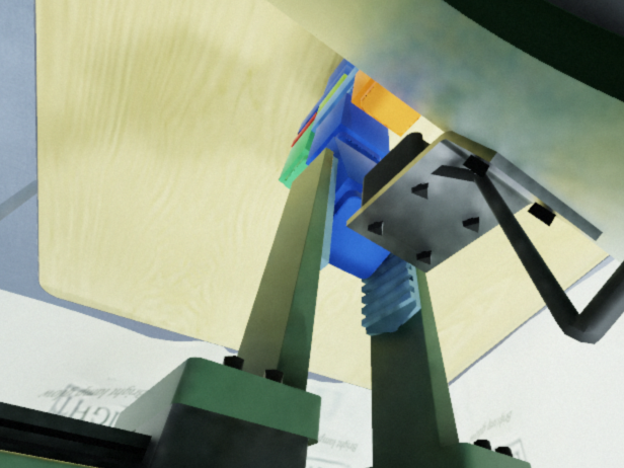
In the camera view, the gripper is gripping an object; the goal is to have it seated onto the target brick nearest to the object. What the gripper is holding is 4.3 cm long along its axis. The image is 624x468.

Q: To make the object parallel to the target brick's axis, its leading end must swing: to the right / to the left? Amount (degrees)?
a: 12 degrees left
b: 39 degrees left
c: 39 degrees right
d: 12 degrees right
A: d

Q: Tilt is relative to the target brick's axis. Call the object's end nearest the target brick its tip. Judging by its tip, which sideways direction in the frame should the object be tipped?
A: Right

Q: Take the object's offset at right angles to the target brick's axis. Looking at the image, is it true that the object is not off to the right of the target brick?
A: Yes

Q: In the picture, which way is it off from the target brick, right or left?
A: left

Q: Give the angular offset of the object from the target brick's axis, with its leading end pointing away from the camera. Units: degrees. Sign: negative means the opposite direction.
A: 11

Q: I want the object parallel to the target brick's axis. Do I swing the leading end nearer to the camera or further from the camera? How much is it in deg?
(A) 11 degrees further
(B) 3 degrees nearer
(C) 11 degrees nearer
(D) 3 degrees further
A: C

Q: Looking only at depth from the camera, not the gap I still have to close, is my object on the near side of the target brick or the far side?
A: It's on the near side.

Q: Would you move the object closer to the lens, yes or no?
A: No

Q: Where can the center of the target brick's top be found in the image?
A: (346, 166)

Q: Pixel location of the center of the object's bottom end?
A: (341, 180)

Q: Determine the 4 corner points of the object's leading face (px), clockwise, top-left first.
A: (333, 135), (388, 170), (348, 221), (292, 190)

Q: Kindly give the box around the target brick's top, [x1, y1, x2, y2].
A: [309, 133, 383, 195]

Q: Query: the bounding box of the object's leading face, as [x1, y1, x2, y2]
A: [292, 135, 388, 221]

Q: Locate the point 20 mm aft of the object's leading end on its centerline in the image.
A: (348, 204)

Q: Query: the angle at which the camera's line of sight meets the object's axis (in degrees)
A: 30

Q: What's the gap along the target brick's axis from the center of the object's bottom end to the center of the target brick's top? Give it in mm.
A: 17.4 mm

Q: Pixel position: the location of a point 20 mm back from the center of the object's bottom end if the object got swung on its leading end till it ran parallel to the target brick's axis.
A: (336, 210)

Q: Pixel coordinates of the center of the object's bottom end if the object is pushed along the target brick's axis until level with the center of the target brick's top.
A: (344, 159)
